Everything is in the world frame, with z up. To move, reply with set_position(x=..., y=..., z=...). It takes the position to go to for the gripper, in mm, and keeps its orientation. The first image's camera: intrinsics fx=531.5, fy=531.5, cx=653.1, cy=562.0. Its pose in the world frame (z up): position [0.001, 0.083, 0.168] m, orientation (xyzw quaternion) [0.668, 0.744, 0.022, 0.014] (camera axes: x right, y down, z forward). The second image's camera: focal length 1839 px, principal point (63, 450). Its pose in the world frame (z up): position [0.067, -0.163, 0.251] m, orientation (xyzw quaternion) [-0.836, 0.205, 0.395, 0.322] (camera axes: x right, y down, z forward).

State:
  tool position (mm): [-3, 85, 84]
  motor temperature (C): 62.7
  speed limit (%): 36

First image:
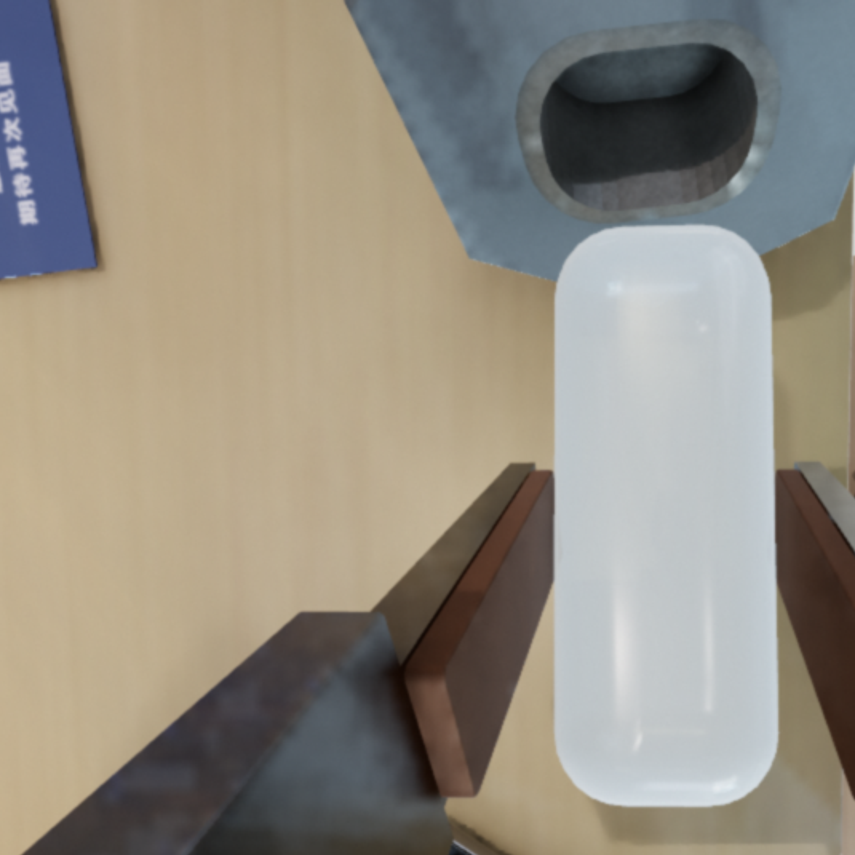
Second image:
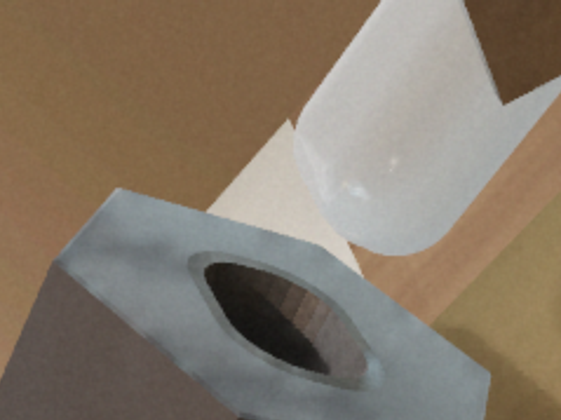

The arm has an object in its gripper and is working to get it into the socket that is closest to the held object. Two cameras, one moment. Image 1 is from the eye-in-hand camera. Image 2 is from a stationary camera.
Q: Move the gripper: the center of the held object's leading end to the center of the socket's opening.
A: set_position(x=-23, y=81, z=79)
